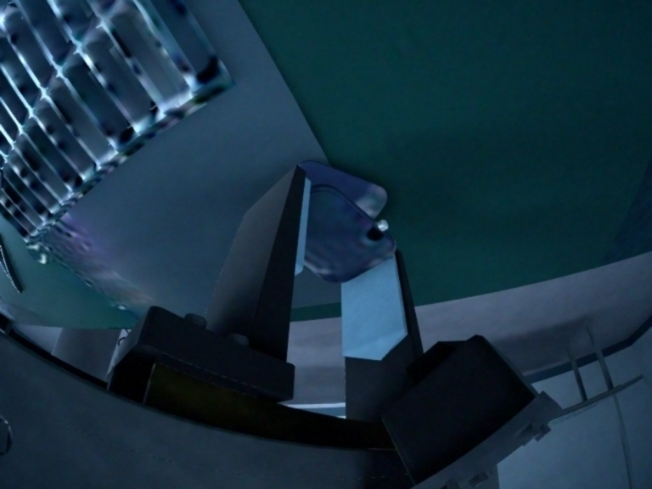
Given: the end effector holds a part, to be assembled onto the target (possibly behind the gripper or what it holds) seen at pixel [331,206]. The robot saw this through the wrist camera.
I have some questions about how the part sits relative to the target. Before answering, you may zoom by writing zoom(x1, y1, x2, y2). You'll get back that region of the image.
zoom(230, 80, 500, 350)
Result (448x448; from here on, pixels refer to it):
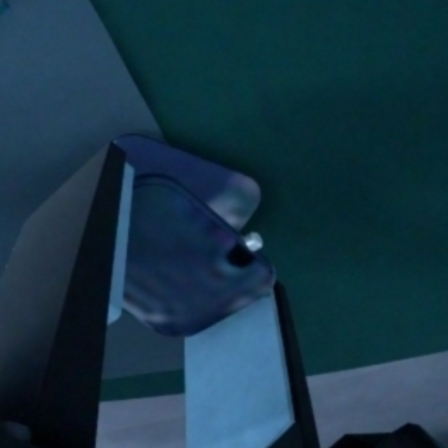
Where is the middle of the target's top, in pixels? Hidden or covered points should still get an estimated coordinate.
(168,210)
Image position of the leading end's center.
(172,253)
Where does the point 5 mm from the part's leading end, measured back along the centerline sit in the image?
(172,269)
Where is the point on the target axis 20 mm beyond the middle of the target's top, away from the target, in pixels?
(168,259)
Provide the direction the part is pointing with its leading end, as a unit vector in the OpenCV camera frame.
[0.02, -0.72, 0.69]
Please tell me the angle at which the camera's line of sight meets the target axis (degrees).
39°
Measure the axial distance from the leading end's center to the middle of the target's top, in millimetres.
28.0 mm
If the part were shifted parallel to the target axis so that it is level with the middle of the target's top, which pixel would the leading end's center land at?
(171,182)
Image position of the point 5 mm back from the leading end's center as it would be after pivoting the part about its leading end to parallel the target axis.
(172,269)
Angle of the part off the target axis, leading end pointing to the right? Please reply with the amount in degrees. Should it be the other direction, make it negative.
+1
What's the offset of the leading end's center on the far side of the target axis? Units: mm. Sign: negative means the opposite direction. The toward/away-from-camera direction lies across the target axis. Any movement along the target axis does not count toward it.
-9.7
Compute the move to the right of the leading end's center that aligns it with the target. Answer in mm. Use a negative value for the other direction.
-0.9
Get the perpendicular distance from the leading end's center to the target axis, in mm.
9.7 mm
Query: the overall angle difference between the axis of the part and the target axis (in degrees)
1°
